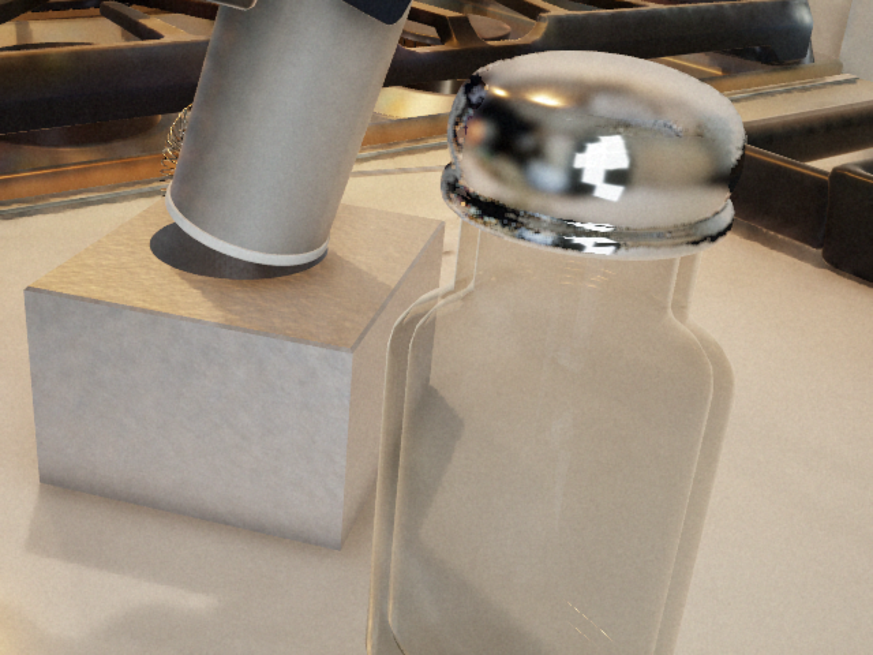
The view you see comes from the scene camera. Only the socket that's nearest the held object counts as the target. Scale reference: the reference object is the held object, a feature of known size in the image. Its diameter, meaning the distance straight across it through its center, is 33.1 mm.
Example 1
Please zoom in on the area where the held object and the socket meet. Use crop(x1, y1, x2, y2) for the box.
crop(10, 0, 470, 460)
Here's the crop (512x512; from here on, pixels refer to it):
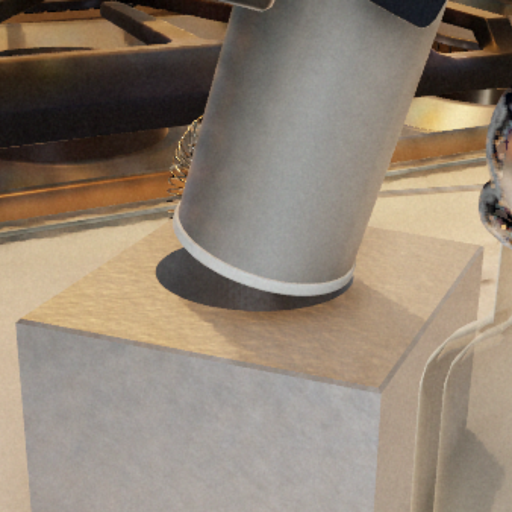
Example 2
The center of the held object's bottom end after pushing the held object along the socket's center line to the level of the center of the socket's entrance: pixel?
(264, 277)
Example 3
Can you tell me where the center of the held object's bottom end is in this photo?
(264, 245)
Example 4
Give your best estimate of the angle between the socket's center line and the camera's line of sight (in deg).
68 degrees
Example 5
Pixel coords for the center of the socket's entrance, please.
(255, 272)
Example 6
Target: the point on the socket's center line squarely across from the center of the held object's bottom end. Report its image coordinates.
(256, 239)
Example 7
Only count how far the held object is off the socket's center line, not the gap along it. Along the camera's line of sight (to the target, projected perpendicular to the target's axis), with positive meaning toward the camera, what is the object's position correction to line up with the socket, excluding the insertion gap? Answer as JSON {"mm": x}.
{"mm": -2.6}
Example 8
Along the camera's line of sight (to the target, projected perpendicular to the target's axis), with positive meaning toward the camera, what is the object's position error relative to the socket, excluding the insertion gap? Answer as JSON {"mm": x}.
{"mm": 2.6}
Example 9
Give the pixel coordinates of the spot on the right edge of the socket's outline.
(353, 274)
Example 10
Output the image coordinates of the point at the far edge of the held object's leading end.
(267, 204)
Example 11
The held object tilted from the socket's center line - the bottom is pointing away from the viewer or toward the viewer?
away
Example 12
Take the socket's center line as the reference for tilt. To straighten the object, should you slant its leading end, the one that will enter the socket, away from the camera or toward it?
toward
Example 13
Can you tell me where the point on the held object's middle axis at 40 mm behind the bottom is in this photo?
(329, 36)
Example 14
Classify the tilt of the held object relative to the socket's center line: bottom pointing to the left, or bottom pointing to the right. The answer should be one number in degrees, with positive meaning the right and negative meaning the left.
-14
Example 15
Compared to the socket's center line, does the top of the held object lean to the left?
no
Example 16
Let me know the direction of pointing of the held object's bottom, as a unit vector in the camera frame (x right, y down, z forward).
[-0.35, 0.80, 0.49]
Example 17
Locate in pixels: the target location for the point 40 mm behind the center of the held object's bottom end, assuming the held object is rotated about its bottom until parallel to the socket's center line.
(267, 16)
